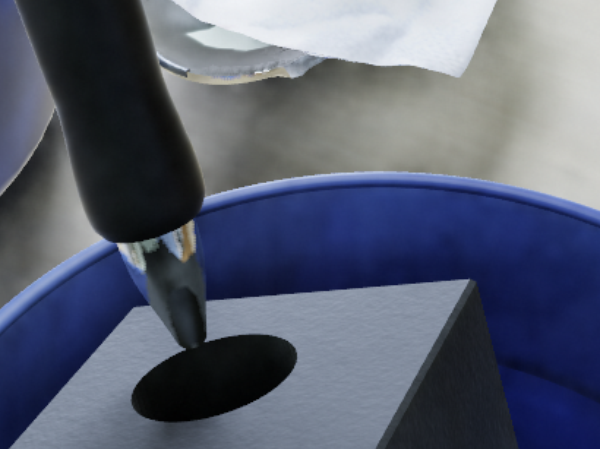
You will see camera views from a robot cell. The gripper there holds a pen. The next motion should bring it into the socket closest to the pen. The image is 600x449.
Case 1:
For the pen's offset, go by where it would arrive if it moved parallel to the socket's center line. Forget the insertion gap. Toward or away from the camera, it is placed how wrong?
Too far away from the camera

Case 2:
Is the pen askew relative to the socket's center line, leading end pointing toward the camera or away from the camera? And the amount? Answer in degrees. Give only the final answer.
0.8° away

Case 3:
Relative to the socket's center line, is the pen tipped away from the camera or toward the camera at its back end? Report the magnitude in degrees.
0.8° toward

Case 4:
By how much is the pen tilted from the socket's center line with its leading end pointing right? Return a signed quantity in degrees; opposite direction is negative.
+0.8
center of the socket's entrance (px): (214, 376)
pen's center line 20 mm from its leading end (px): (133, 164)
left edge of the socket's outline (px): (131, 403)
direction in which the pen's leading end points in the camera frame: [0.27, 0.90, 0.35]
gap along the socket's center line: 2 mm
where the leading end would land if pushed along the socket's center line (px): (200, 362)
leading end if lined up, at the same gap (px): (207, 356)
